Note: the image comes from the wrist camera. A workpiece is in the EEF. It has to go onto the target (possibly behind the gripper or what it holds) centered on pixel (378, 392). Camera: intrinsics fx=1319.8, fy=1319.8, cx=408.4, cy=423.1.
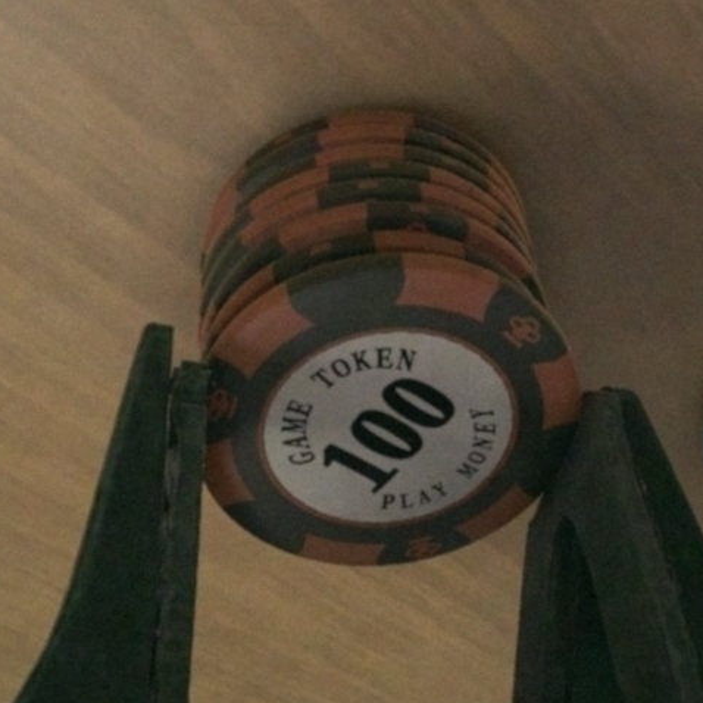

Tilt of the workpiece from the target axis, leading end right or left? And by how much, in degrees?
left, 1 deg

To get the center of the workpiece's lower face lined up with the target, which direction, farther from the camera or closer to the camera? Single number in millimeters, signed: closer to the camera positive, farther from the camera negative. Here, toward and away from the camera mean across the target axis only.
-6.4

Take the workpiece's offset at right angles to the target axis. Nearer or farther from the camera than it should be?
nearer

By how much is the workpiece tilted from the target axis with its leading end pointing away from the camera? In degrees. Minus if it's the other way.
4

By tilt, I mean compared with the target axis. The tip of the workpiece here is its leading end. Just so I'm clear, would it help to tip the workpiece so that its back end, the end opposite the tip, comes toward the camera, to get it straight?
No

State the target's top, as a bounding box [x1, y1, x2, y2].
[198, 248, 554, 512]

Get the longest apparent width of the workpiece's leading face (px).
388 px

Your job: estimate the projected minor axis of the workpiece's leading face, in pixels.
295 px

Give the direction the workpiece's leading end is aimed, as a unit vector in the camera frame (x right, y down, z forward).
[-0.13, -0.65, 0.75]

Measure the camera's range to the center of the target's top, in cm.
14.7 cm

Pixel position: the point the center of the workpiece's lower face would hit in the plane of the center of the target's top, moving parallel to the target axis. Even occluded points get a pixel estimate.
(376, 349)
